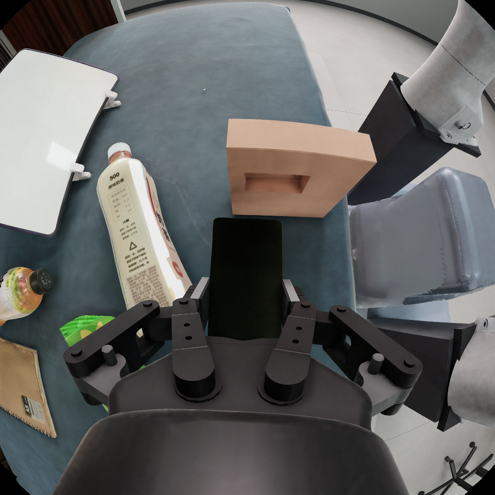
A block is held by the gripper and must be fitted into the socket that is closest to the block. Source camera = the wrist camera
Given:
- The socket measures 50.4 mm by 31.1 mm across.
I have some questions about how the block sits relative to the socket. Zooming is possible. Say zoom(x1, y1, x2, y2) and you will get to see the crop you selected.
zoom(120, 90, 400, 370)
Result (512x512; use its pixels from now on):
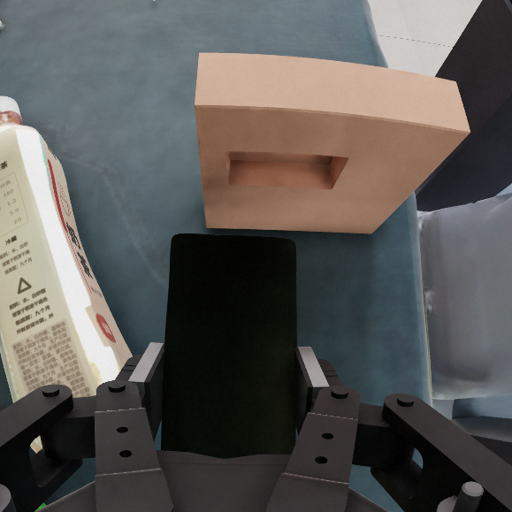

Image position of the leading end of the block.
(232, 246)

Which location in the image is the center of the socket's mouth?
(283, 171)

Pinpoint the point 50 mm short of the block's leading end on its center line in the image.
(228, 368)

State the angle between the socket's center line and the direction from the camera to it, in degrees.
61.8°

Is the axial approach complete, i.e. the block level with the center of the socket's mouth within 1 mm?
no

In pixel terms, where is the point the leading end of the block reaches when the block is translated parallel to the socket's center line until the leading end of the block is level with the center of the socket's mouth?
(233, 176)

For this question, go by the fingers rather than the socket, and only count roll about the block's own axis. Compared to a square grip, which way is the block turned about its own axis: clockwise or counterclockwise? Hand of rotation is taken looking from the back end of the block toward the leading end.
clockwise

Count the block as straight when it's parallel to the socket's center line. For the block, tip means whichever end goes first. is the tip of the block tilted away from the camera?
yes

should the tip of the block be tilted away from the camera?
no

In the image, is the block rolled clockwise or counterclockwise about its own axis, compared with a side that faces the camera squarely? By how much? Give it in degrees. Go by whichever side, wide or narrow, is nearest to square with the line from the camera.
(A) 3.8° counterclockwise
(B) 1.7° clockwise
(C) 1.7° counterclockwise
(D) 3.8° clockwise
D

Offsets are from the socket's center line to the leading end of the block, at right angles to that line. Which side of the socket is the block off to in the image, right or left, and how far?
Left, 22 mm

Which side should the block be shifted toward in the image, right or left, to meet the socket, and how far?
Right, 22 mm

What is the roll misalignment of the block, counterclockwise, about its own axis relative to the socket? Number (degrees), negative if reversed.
-2.9

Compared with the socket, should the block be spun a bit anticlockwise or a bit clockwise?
anticlockwise

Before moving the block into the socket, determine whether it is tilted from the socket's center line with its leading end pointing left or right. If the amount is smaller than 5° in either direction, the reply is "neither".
neither

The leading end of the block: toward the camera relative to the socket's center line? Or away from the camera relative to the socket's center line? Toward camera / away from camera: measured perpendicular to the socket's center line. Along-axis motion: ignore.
away

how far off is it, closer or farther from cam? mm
farther, 5 mm
